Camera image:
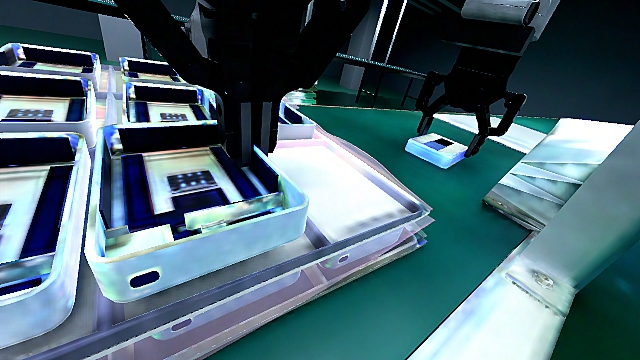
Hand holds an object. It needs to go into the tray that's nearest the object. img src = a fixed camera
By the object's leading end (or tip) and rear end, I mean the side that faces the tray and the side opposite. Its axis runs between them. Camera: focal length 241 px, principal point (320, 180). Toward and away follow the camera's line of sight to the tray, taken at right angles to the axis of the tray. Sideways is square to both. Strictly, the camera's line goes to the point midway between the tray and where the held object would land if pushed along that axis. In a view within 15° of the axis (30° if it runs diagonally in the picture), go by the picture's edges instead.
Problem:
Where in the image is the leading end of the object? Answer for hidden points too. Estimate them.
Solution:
(195, 191)
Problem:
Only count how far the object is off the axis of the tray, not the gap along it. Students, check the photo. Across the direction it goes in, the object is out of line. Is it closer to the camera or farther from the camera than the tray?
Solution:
Closer
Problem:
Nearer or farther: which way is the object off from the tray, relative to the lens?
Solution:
Nearer
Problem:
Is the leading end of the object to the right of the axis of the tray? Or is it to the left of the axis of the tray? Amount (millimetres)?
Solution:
left, 5.6 mm
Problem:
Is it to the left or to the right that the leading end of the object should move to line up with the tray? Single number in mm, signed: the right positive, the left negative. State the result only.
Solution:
5.6
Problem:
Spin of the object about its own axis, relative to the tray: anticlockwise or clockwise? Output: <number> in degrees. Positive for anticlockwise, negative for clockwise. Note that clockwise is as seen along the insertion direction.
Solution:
1
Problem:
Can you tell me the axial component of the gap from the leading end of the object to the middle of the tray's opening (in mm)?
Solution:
6.7 mm
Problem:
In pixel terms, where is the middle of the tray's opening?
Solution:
(207, 192)
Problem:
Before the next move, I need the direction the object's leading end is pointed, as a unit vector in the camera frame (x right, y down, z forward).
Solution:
[-0.15, 0.86, 0.49]
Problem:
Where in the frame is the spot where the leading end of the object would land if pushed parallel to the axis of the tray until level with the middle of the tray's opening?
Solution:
(195, 202)
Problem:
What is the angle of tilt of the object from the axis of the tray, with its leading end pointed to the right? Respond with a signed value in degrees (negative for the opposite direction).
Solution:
3
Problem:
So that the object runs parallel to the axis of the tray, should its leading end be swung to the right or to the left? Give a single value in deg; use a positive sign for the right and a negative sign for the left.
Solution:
-3
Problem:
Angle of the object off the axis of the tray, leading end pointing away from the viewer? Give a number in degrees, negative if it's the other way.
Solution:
-2
